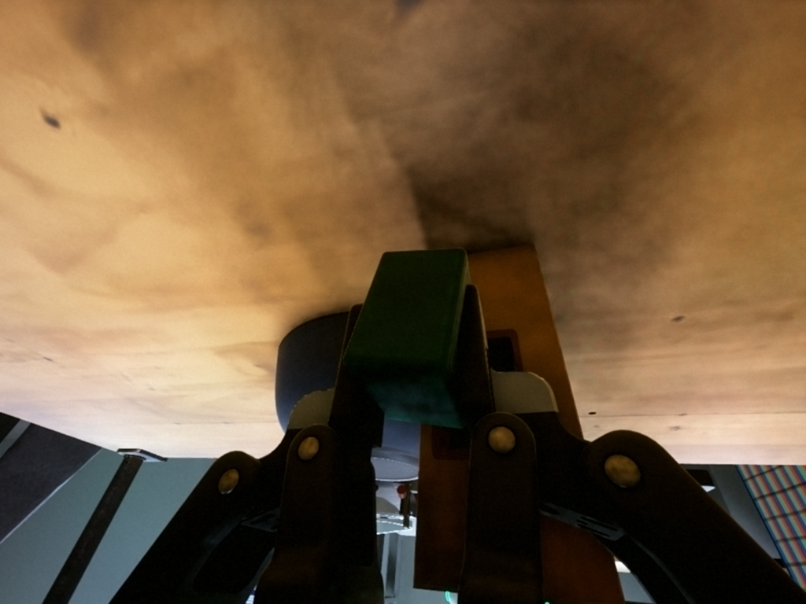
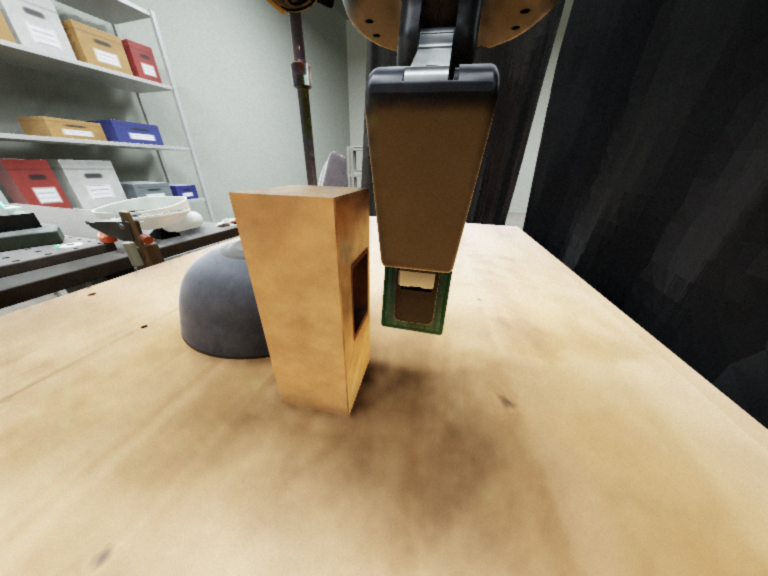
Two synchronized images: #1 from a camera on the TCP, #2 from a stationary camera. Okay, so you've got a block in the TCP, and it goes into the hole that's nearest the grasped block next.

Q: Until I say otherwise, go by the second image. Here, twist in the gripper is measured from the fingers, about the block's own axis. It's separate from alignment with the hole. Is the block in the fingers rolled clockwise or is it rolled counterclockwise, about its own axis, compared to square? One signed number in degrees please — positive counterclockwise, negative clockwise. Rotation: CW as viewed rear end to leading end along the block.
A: -10.6
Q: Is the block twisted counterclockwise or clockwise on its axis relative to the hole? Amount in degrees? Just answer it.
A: 8.7° clockwise
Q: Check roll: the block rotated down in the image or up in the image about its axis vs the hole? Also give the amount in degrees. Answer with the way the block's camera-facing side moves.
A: 8.7° up
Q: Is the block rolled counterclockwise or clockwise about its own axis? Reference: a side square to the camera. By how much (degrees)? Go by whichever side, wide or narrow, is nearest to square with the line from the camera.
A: 19.1° counterclockwise
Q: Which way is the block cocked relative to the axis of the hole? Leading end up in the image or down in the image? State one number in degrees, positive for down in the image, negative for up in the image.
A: -0.8
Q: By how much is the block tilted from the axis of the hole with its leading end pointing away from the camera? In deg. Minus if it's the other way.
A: 0.6
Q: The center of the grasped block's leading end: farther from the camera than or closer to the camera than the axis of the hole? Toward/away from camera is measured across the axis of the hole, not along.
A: farther
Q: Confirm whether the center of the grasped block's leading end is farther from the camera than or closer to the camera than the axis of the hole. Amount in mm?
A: 11.8 mm farther
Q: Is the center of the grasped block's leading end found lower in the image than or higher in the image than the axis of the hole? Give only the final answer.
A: higher
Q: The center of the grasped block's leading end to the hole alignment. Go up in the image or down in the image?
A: down
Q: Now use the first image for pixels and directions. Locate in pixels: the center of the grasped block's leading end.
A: (435, 367)
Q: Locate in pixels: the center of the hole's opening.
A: (477, 388)
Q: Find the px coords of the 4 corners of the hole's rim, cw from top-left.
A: (439, 342), (511, 336), (527, 448), (438, 448)
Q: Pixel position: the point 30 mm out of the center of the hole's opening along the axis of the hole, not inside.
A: (464, 341)
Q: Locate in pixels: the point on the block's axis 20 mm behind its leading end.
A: (421, 333)
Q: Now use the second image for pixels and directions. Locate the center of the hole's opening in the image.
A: (360, 293)
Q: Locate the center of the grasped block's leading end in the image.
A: (386, 289)
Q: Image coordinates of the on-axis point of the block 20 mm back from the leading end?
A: (419, 293)
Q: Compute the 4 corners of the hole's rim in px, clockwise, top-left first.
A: (366, 252), (367, 310), (354, 335), (352, 269)
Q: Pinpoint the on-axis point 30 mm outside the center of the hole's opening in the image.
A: (412, 299)
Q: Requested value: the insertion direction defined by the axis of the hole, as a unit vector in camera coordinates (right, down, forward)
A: [-0.98, -0.11, 0.17]
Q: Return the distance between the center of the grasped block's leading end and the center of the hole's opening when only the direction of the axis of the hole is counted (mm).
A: 13.0
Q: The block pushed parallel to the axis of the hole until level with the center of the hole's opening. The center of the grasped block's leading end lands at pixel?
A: (366, 287)
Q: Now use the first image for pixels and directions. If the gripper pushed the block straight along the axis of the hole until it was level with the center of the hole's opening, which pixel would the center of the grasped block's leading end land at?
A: (442, 384)
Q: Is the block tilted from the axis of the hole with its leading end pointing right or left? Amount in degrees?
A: 1.0° left
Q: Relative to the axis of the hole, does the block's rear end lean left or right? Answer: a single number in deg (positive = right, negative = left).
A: 1.0
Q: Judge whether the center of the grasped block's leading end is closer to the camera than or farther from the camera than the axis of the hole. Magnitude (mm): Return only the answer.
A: 5.4 mm farther
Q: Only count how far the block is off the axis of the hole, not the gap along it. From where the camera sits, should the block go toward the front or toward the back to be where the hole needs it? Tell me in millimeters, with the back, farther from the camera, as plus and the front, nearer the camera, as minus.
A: -5.4 mm
